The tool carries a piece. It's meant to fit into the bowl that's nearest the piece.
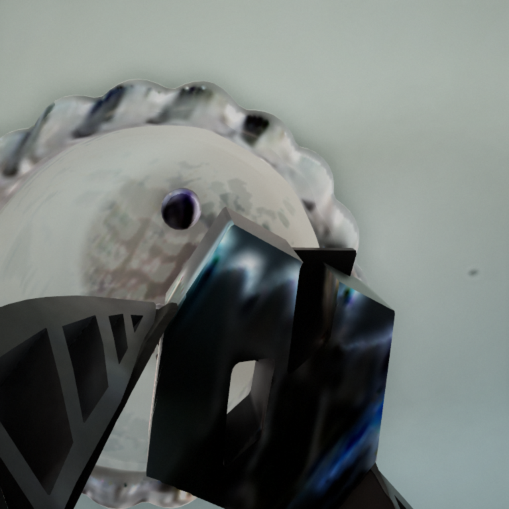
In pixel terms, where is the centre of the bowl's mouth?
(152, 313)

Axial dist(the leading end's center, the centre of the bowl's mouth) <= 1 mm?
No

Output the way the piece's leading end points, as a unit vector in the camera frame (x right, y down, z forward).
[-0.10, -0.21, 0.97]

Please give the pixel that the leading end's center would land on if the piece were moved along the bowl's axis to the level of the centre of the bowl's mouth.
(260, 350)

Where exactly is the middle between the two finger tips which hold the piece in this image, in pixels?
(267, 372)

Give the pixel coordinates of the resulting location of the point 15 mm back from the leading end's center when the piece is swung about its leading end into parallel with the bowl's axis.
(272, 388)

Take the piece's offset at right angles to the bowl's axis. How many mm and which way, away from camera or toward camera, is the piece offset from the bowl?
11 mm away from the camera.

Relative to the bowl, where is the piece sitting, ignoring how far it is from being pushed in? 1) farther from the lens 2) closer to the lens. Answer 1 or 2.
1

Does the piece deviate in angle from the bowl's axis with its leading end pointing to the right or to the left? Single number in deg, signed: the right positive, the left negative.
0

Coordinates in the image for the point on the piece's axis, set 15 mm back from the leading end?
(272, 387)

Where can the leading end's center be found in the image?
(262, 356)
